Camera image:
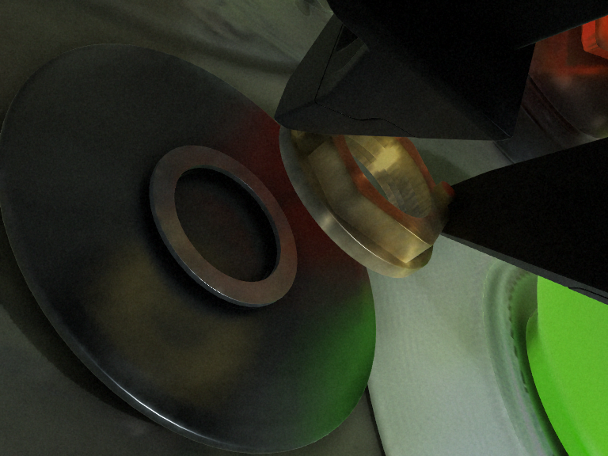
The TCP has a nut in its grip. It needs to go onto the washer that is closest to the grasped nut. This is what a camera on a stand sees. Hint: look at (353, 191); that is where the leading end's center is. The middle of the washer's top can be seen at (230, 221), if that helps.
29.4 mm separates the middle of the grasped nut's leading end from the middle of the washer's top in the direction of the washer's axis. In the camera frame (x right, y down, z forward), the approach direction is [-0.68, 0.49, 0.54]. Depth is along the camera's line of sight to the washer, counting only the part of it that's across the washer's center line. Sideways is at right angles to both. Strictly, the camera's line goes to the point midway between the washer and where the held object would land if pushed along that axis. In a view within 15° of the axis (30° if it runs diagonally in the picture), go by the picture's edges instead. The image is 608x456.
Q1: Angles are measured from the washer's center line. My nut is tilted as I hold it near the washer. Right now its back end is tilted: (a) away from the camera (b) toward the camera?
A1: a

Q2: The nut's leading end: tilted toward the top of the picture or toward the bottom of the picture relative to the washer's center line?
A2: Down

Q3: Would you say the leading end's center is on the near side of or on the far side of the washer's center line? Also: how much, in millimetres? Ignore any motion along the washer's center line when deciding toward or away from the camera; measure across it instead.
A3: Far side, 5.1 mm

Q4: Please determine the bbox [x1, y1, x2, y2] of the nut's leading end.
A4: [278, 112, 421, 278]

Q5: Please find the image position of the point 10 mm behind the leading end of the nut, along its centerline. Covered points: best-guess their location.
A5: (385, 166)

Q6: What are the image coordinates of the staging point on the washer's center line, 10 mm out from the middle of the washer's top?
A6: (257, 200)

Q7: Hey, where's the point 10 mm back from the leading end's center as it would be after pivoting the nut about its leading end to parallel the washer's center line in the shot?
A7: (386, 168)

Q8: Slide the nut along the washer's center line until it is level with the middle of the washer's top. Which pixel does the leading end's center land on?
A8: (269, 252)
